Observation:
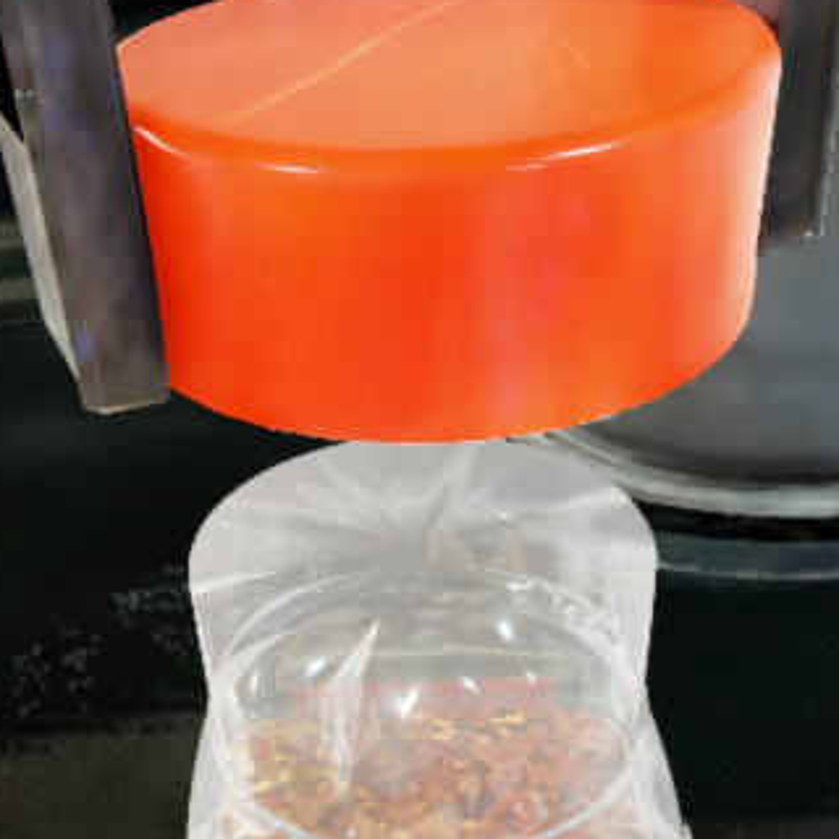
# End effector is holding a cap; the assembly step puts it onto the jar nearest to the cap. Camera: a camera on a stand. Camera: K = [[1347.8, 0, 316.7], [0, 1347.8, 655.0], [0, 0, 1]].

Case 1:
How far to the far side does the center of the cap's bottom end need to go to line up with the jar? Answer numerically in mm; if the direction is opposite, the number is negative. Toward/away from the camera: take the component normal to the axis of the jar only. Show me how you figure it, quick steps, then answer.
Leading end at (432, 295), jar at (418, 546)
Gap along the axis ≈ 30.6 mm
Pushed straight on, it lands at (439, 570)
Its miss has a component of 24.6 px to the near side
Scale that way ≈ 5.29 px/mm
Offset = 24.6 / 5.29 = 4.7 mm
Answer: 4.7
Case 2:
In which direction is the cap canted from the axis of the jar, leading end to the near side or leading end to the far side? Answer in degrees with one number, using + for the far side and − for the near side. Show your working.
Leading end at (432, 295)
20 mm back along its center line: (429, 65)
If it were straight, that would be at (427, 64)
The difference has a component of 0.6 px to the near side
At about 3.4 px/mm, that's 0.6 / 3.4 = 0.2 mm
Its back end leans asin(0.2 / 20) = 1° that way, so its leading end points to the far side
Answer: 1
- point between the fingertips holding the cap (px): (432, 327)
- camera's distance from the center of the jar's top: 14.7 cm
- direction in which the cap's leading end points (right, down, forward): [0.07, 0.78, 0.63]
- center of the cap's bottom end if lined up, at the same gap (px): (409, 276)
